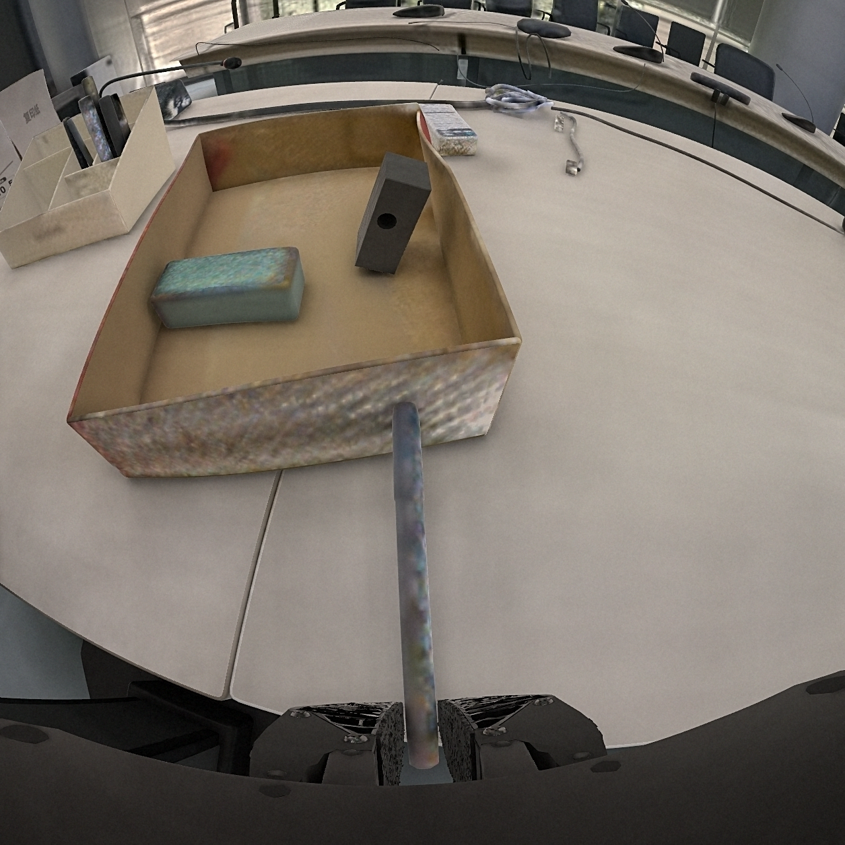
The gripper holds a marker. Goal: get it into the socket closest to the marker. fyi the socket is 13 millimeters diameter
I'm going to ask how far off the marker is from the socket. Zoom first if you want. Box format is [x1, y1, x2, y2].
[100, 190, 520, 610]
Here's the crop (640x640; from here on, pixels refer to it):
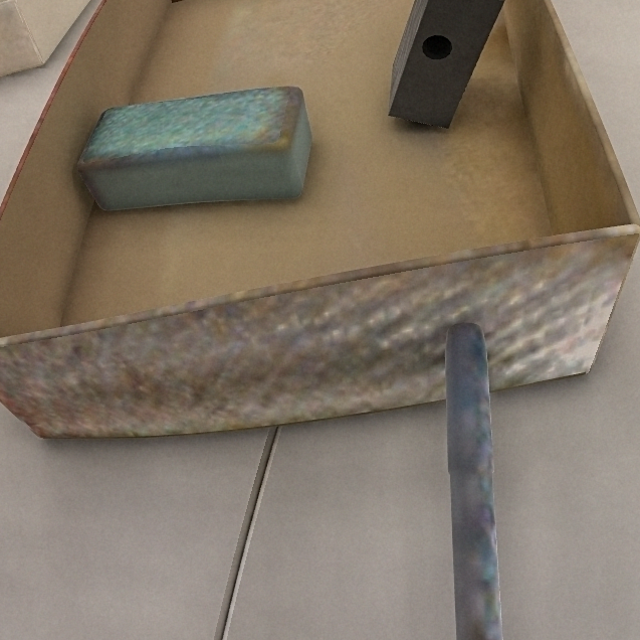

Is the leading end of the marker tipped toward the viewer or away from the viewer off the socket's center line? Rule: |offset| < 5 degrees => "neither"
neither

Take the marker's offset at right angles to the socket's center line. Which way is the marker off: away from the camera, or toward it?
away

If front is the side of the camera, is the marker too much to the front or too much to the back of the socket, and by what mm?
Too much to the back, 4.2 mm.

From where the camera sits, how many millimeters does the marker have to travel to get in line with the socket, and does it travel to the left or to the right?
7.7 mm, to the left

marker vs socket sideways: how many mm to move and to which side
7.7 mm, left

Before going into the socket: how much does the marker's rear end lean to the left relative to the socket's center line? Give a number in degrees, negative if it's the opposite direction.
0

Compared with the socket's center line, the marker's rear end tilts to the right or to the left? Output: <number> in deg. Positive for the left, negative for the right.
0

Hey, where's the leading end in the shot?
(465, 329)

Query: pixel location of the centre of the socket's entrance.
(437, 47)

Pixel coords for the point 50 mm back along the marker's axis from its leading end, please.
(472, 496)

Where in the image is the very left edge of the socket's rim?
(421, 48)

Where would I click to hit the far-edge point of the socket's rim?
(437, 59)

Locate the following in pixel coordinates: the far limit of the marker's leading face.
(465, 339)

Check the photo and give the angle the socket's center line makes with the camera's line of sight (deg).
33 degrees

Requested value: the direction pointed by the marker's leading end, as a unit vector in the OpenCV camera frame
[-0.06, -0.86, 0.51]

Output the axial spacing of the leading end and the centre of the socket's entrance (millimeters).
140.1 mm

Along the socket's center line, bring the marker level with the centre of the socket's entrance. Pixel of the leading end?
(455, 55)

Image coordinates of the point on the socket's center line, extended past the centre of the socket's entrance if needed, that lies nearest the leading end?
(438, 322)
